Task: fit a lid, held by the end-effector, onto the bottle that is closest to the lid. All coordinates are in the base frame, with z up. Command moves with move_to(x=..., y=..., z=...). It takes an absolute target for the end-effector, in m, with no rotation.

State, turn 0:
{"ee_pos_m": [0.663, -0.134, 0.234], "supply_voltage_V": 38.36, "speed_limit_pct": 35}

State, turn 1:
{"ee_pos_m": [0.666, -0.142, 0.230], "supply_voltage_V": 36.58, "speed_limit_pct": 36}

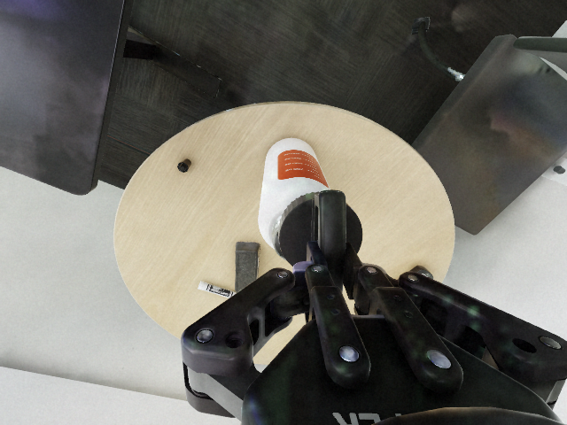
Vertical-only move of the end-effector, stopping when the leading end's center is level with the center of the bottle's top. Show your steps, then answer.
Now at [0.666, -0.142, 0.230]
Move by [0.000, 0.000, -0.013]
x: 0.666 + 0.000 = 0.666
y: -0.142 + 0.000 = -0.142
z: 0.230 - 0.013 = 0.217
So: move_to(x=0.666, y=-0.142, z=0.217)
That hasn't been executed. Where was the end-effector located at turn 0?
[0.663, -0.134, 0.234]
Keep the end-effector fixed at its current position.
move_to(x=0.666, y=-0.142, z=0.230)
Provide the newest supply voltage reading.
36.58 V
